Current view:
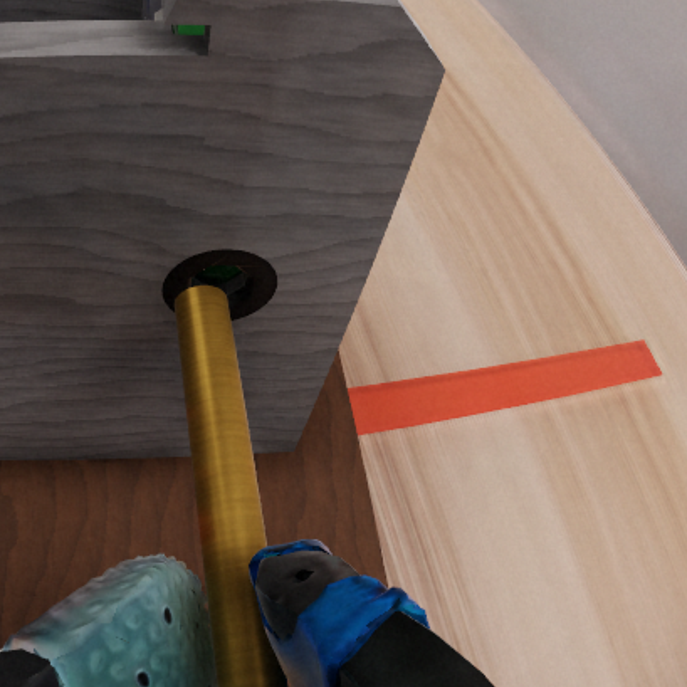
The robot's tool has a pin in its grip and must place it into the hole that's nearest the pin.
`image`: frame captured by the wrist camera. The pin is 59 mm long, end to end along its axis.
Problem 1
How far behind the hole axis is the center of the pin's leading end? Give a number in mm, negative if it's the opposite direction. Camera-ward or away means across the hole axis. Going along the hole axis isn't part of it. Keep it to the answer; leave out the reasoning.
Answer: -1.8
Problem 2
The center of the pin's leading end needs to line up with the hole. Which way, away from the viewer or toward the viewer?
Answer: away
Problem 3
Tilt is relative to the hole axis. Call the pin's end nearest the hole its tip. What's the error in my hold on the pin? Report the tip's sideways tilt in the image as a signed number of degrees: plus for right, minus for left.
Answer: -2°
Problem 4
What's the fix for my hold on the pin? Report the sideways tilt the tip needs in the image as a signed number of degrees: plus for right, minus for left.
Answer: 2°
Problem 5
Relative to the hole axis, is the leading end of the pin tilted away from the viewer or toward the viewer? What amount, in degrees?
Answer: away, 1°
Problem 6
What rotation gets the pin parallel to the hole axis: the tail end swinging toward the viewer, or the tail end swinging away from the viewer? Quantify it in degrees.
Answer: away, 1°
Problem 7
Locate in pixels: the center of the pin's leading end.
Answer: (200,299)
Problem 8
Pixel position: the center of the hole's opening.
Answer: (220,287)
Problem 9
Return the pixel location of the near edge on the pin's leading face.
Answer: (198,282)
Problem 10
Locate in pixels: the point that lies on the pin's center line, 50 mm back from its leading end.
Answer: (245,635)
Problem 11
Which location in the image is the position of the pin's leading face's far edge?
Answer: (202,315)
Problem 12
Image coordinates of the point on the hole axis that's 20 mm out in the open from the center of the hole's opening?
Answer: (232,399)
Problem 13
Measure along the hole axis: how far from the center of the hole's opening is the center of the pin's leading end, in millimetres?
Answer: 3.4 mm
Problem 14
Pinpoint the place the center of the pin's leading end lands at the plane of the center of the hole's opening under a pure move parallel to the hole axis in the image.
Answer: (198,281)
